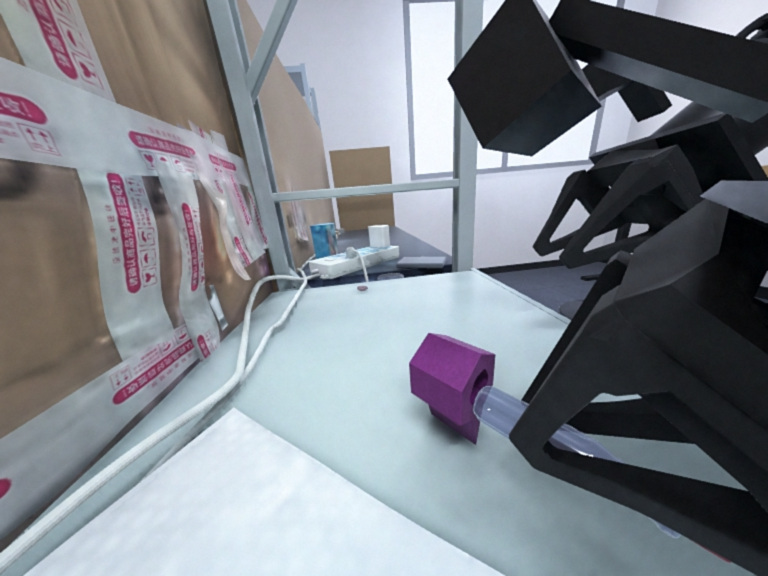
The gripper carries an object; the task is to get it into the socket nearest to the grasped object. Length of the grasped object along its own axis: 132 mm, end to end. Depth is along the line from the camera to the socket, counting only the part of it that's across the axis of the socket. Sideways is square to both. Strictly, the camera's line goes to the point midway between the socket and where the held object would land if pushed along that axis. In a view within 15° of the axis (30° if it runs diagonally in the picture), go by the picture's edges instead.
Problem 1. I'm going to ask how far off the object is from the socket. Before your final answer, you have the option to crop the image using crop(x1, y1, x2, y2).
crop(430, 310, 610, 490)
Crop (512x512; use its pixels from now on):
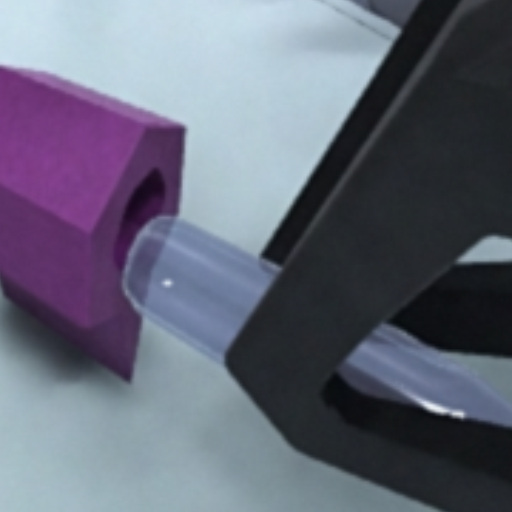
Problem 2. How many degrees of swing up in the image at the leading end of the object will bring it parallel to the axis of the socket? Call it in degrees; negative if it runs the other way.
-1
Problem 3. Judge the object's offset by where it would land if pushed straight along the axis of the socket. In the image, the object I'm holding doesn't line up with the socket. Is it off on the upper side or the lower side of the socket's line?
lower
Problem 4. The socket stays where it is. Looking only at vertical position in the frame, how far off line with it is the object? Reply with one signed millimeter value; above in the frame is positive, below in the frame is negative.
-5.4 mm
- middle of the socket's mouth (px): (140, 221)
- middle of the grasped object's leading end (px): (136, 252)
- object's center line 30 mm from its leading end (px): (324, 359)
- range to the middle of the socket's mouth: 14.5 cm
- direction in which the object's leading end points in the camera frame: [-0.67, -0.21, 0.71]
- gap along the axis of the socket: 1.2 mm
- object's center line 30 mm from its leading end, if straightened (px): (325, 355)
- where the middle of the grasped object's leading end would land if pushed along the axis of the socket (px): (130, 249)
